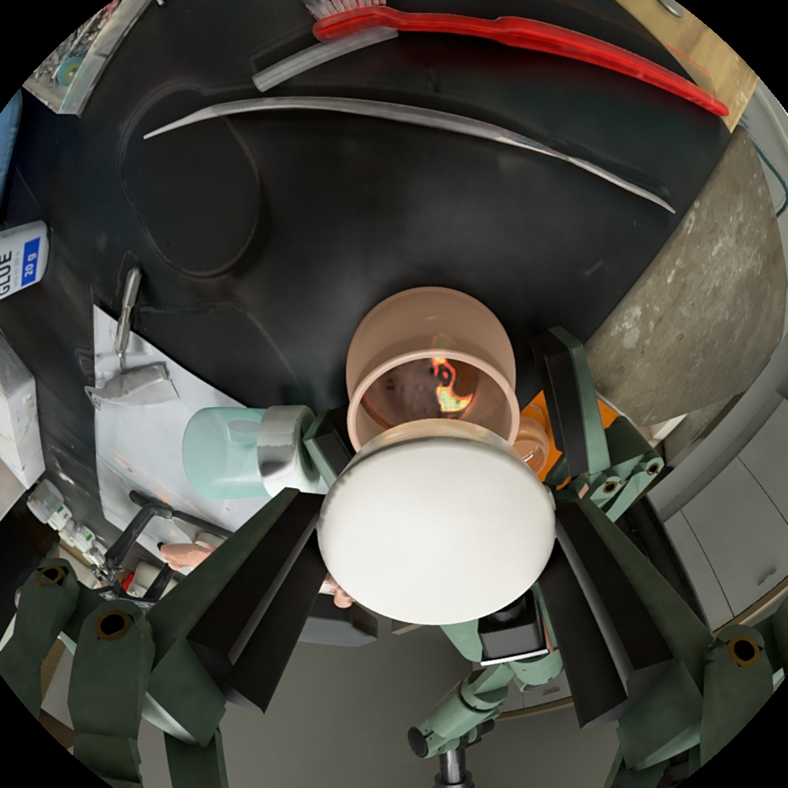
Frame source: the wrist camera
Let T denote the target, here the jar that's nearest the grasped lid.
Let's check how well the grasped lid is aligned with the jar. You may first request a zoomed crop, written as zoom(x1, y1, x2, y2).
zoom(200, 260, 640, 700)
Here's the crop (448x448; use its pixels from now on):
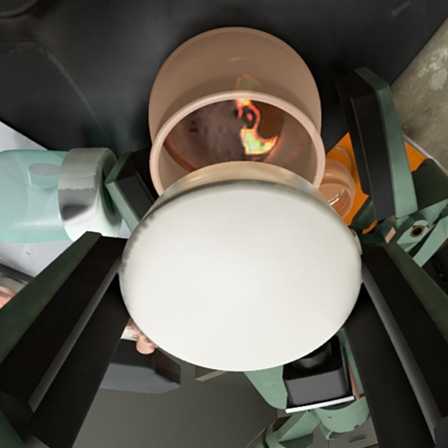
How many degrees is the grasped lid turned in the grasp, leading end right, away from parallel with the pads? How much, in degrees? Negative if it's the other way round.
0
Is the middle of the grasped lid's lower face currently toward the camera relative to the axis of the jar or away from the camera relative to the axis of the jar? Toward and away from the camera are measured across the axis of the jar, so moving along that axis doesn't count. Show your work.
Leading end at (240, 257), jar at (238, 173)
Gap along the axis ≈ 15.6 mm
Pushed straight on, it lands at (239, 218)
Its miss has a component of 44.6 px away from the camera
Scale that way ≈ 2.56 px/mm
Offset = 44.6 / 2.56 = 17.4 mm
Final answer: away
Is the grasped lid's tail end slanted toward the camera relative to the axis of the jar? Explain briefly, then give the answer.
If it were straight, the grasped lid would be seen about 51° from end-on
It's seen about 33° from end-on
Its tail end leans 51 - 33 = 18° toward the camera, so its leading end points away from the camera
Final answer: yes
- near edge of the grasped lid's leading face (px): (237, 160)
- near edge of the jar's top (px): (233, 90)
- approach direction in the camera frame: [0.07, -0.51, 0.86]
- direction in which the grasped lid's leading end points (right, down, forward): [0.11, -0.22, 0.97]
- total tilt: 18 degrees
